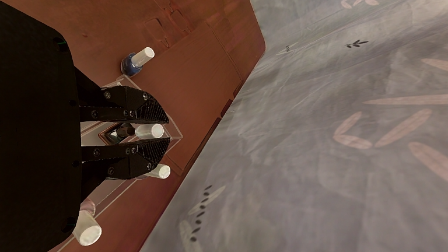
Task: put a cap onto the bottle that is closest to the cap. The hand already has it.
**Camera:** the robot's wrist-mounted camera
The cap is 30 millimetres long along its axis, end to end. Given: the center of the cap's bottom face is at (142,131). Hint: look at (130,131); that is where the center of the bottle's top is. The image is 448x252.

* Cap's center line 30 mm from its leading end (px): (157,130)
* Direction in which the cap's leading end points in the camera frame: [-0.83, 0.06, 0.56]

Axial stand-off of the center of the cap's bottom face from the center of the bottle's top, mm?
Hard to tell at this size: roughly 7 to 31 mm. A closer look would help.
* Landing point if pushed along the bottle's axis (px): (133,132)
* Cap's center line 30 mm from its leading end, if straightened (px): (155,130)

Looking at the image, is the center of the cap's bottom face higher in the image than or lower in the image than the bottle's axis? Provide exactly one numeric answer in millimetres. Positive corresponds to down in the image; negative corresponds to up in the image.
2

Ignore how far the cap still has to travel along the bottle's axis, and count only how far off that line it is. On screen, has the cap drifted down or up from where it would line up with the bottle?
Down

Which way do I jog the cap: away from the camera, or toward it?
toward

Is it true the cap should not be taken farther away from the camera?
Yes

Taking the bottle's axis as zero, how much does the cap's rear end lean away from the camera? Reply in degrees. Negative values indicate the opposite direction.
5.2

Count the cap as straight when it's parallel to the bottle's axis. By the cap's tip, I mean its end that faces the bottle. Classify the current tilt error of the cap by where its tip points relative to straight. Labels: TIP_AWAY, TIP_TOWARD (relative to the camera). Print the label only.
TIP_TOWARD
